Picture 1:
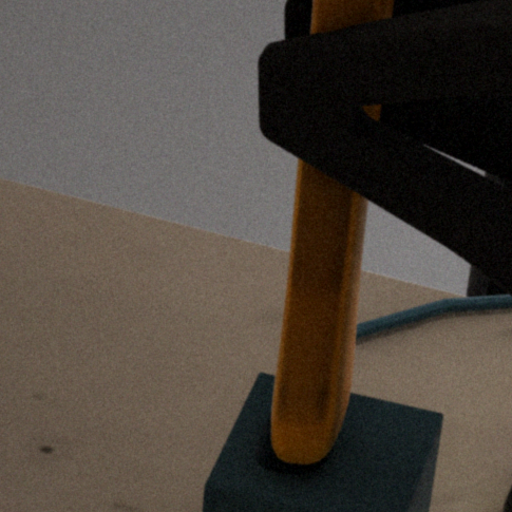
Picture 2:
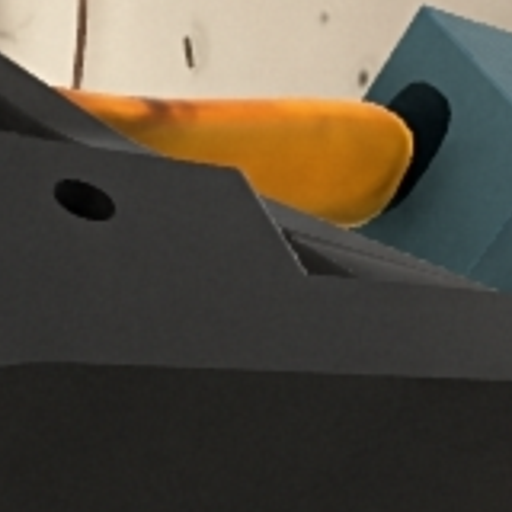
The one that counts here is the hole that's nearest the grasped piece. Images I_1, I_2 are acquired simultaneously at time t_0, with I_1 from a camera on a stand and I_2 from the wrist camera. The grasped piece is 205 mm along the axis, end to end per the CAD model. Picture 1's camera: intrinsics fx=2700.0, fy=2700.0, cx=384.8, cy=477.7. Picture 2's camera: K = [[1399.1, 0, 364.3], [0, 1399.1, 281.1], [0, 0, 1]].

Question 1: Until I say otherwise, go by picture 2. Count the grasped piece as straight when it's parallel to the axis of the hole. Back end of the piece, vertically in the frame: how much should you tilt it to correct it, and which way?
5°, up
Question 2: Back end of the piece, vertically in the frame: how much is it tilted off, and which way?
5°, down
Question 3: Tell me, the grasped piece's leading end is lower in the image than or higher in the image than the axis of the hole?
lower
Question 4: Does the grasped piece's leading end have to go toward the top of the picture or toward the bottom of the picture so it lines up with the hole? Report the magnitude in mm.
up, 3 mm
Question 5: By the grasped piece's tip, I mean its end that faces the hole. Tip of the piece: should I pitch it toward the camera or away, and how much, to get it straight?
Away, 2°
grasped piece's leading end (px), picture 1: (305, 444)
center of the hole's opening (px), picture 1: (297, 439)
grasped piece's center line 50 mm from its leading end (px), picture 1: (332, 199)
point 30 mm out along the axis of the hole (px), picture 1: (314, 287)
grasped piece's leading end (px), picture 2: (389, 169)
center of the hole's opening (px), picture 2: (399, 147)
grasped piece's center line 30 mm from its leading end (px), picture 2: (208, 156)
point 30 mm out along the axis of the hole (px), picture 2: (228, 111)
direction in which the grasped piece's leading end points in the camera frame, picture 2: [0.75, 0.00, 0.67]
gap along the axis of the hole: 1 mm
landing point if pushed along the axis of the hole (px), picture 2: (396, 171)
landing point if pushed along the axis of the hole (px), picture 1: (304, 450)
